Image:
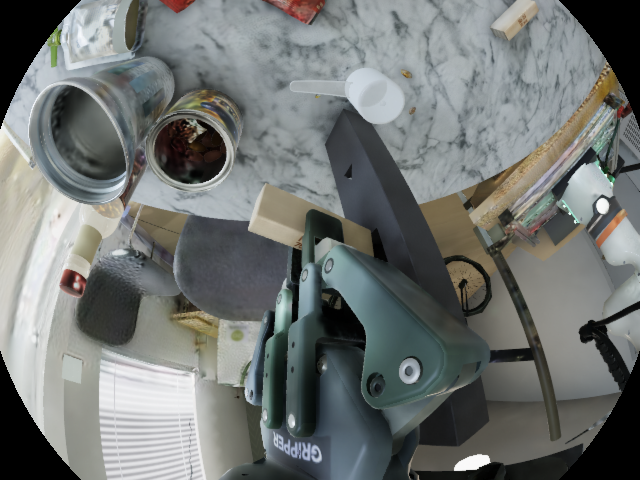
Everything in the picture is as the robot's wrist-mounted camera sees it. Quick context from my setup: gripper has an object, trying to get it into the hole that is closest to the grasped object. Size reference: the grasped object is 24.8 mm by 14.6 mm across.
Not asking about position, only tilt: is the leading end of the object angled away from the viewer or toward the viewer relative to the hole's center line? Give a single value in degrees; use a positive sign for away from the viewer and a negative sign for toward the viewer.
2
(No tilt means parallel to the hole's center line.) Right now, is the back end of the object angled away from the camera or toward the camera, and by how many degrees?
Toward the camera, 2 degrees
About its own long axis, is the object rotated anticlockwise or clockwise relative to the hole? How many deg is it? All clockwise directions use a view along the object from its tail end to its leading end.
1° clockwise
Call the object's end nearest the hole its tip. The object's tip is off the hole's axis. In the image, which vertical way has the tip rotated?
Down
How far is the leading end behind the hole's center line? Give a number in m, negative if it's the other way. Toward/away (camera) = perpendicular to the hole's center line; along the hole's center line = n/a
0.004
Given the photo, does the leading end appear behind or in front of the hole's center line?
behind
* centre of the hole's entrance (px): (374,253)
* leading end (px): (365,250)
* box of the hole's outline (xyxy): [362, 227, 389, 278]
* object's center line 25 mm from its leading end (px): (334,237)
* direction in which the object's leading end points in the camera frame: [0.85, 0.34, 0.40]
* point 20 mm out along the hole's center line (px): (348,250)
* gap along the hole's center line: 0.004 m
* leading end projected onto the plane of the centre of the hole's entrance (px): (371,251)
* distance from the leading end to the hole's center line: 0.004 m
